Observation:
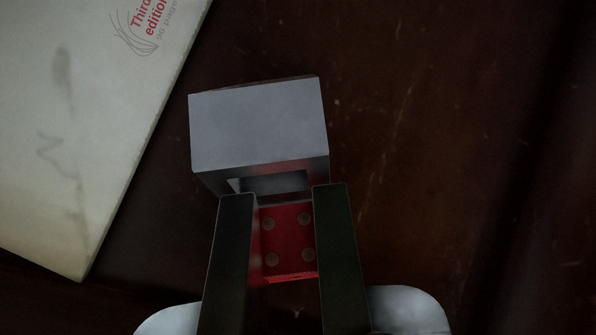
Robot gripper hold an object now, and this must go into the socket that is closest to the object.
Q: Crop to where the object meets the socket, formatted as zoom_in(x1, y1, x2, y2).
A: zoom_in(210, 130, 390, 310)
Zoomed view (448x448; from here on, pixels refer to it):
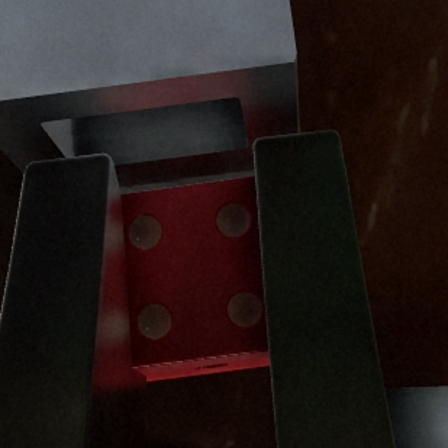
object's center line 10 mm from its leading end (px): (205, 312)
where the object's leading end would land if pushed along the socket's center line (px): (188, 160)
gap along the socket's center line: 3.9 mm
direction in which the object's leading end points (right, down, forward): [-0.12, -0.95, 0.30]
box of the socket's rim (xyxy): [38, 96, 249, 170]
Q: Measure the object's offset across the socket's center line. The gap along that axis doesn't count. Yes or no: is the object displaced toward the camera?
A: No
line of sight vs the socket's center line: 74°
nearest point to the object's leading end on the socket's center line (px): (156, 181)
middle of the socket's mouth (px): (151, 136)
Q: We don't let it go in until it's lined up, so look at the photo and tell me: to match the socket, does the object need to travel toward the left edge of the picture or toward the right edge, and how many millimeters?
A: Toward the left edge, 3.0 mm
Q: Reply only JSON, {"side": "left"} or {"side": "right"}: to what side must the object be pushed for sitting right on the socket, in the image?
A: {"side": "left"}
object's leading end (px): (192, 201)
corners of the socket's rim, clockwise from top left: (38, 122), (239, 96), (249, 147), (75, 170)
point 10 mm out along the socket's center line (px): (163, 252)
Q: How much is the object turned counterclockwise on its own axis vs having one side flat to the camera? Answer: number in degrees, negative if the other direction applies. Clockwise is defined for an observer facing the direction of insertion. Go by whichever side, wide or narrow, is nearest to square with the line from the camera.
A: 4
